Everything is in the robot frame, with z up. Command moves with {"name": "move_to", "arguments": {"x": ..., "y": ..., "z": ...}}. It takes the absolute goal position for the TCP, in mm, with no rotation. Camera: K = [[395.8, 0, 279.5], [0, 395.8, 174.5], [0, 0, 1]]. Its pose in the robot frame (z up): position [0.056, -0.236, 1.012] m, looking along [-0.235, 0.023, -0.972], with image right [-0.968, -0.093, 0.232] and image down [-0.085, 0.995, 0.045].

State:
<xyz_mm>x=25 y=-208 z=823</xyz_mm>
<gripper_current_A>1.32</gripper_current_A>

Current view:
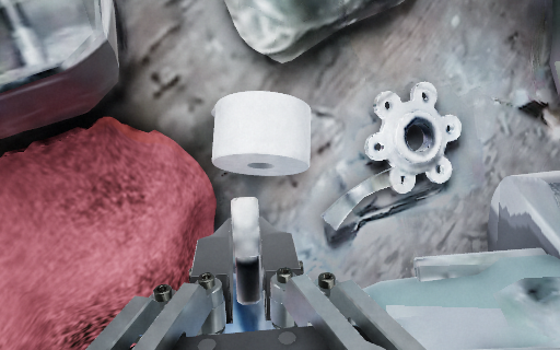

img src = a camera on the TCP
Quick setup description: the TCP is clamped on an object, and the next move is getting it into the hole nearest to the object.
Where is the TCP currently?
x=25 y=-208 z=823
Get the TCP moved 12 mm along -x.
{"name": "move_to", "arguments": {"x": 13, "y": -208, "z": 823}}
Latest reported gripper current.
1.32 A
